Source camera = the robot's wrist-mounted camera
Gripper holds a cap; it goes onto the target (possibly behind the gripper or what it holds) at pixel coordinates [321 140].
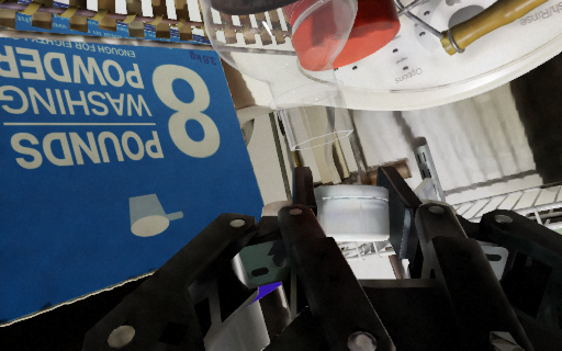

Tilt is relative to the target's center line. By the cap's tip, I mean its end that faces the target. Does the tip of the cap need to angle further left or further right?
Further left

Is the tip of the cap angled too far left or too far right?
Too far right

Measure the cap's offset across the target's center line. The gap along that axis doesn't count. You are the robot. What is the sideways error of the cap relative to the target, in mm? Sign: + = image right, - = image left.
+4.5 mm

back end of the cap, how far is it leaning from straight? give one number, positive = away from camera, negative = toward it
-9°

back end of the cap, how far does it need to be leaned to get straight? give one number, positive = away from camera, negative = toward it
+9°

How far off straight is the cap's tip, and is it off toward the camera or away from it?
9°, away from the camera
